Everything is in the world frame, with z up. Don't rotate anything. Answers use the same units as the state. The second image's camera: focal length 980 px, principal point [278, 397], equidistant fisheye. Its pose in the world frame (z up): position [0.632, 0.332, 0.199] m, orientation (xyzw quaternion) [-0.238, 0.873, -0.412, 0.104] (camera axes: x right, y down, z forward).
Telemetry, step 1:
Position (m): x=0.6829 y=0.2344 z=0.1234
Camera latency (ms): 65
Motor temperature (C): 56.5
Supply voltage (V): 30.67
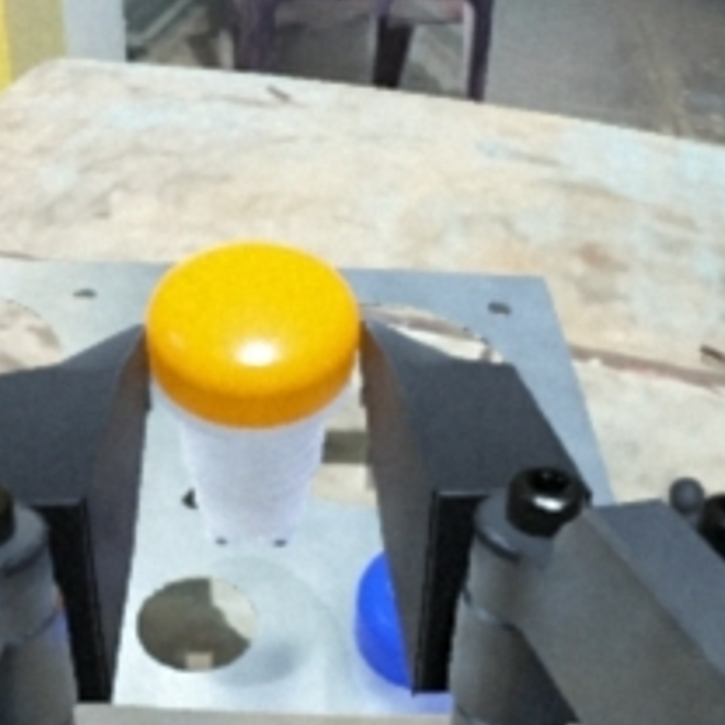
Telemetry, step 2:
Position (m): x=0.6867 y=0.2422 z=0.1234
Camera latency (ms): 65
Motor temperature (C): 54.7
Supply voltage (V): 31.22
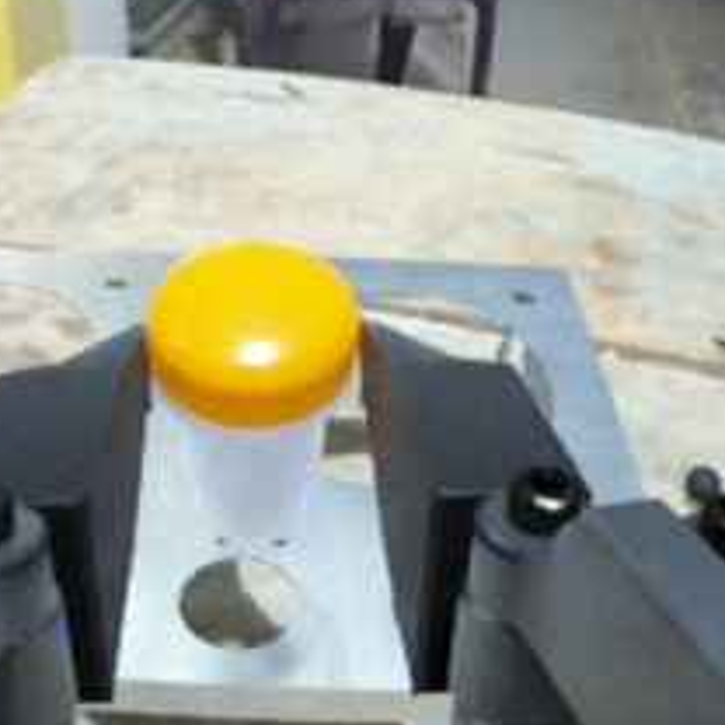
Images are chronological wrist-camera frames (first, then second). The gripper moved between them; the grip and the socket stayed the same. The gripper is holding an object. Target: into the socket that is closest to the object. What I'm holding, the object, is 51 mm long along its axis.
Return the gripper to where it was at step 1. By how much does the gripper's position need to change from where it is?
x=-0.0038 y=-0.0078 z=0.0000
